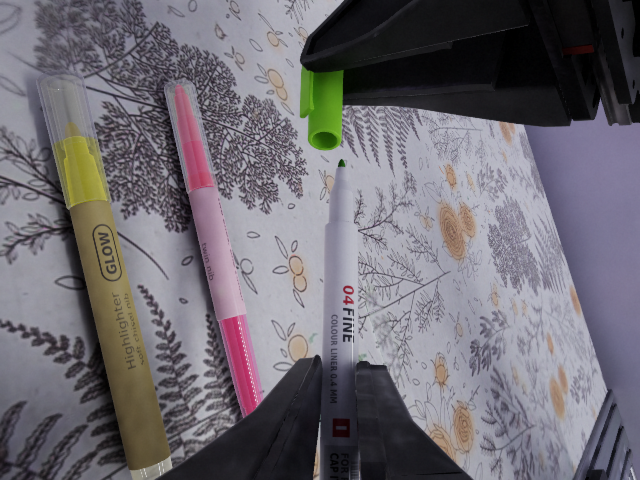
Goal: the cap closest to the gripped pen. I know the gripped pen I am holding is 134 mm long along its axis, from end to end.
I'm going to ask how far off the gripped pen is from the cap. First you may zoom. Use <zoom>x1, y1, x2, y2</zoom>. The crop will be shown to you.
<zoom>280, 80, 420, 220</zoom>
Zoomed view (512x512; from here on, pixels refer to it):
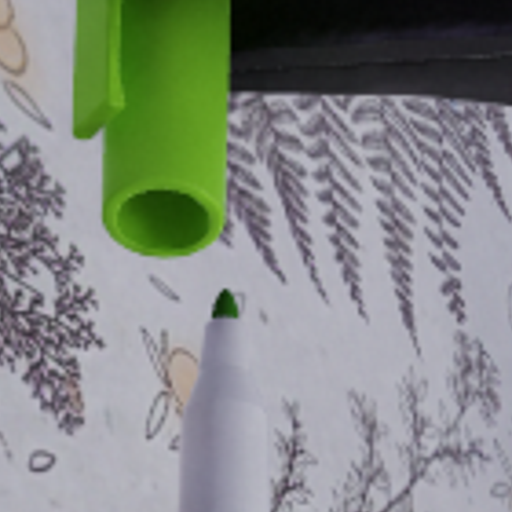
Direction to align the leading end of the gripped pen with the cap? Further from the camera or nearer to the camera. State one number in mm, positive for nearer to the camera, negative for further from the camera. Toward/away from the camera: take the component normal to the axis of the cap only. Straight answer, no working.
0.1
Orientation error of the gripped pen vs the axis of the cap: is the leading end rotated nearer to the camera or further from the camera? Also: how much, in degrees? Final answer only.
nearer, 7.2 deg
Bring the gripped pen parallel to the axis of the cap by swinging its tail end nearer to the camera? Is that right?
yes
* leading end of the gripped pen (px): [225, 289]
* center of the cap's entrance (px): [162, 220]
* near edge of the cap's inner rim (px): [162, 190]
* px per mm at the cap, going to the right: 11.1
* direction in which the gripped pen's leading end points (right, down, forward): [0.02, -0.93, 0.35]
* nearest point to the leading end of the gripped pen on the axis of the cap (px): [160, 287]
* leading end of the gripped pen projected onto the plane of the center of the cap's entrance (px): [226, 222]
